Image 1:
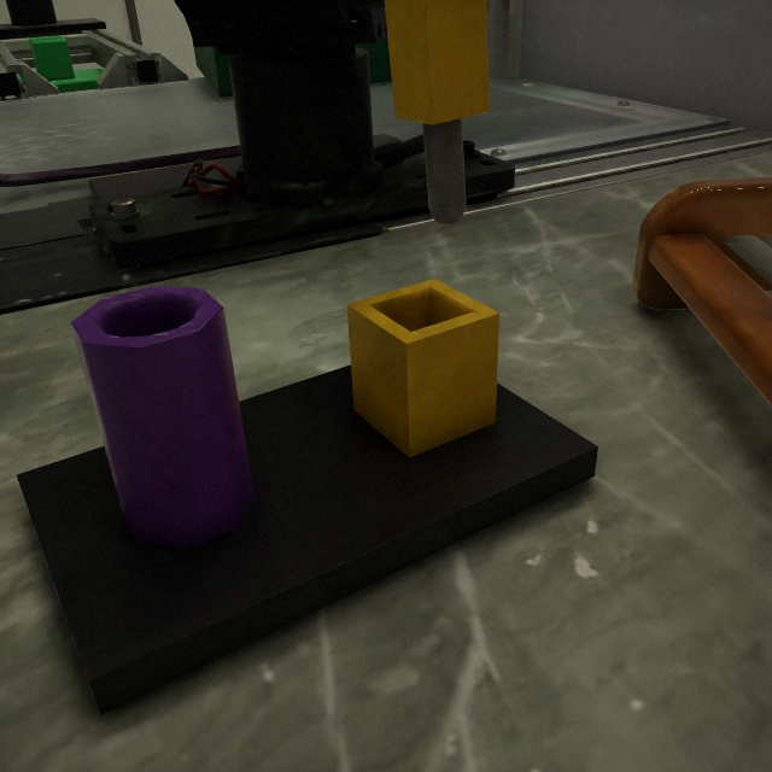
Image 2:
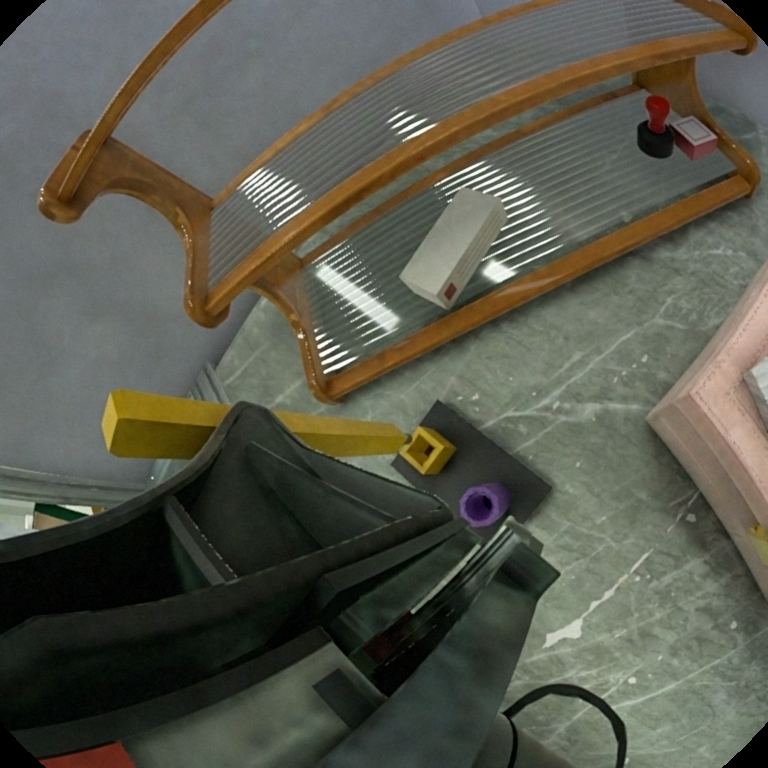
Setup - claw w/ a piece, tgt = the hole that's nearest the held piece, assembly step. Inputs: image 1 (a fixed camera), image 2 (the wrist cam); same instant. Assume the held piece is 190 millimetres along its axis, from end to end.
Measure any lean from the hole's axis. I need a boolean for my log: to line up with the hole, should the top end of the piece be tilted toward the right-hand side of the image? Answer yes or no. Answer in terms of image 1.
yes
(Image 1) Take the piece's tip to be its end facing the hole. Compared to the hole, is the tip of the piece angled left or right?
Right.
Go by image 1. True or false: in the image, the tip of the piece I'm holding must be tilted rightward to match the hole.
False
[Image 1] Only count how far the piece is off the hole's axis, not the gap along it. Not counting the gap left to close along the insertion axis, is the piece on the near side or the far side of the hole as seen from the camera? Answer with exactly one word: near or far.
near
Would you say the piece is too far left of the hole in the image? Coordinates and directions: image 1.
No
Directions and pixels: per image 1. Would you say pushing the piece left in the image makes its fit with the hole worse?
No
